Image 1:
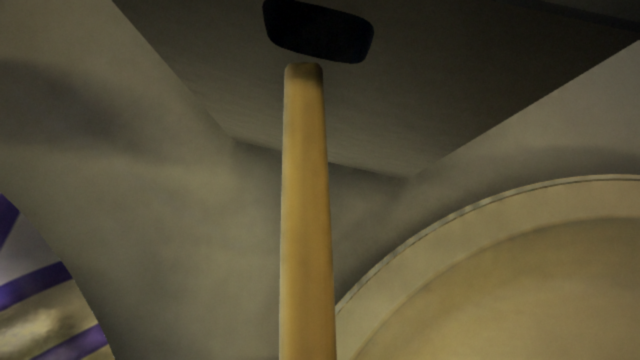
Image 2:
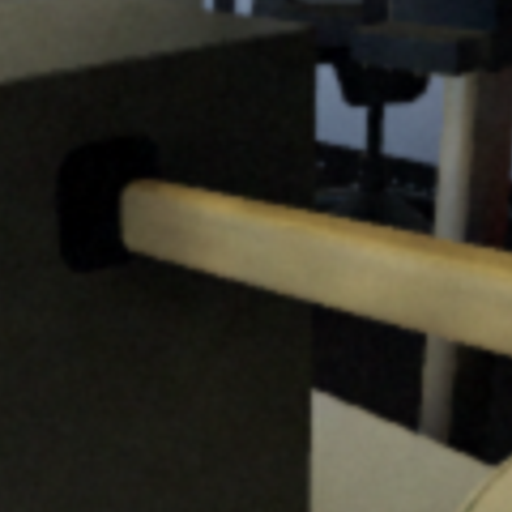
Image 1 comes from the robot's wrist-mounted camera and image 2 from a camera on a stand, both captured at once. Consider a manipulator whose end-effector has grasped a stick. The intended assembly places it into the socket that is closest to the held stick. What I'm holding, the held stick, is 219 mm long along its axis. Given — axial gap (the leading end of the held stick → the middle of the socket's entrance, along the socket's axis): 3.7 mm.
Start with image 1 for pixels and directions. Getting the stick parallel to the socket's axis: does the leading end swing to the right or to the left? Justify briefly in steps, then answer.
Leading end at (303, 71)
10 mm back along its center line: (305, 184)
If it were straight, that would be at (277, 181)
The difference has a component of 28.2 px to the right
At about 11.67 px/mm, that's 28.2 / 11.67 = 2.4 mm
Its back end leans asin(2.4 / 10) = 14° that way, so its leading end points to the left
Final answer: Right

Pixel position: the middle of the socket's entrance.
(317, 34)

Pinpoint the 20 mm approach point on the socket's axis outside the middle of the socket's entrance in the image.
(264, 254)

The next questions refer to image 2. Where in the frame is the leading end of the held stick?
(134, 213)

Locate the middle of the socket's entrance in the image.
(110, 202)

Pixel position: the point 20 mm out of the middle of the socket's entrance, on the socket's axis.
(290, 278)

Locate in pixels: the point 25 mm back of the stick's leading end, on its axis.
(457, 291)

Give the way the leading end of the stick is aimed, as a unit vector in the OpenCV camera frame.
[-0.71, -0.16, 0.69]

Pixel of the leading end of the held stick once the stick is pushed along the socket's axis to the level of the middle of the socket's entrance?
(106, 201)

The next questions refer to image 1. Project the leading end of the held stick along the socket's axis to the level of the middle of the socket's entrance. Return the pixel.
(313, 32)
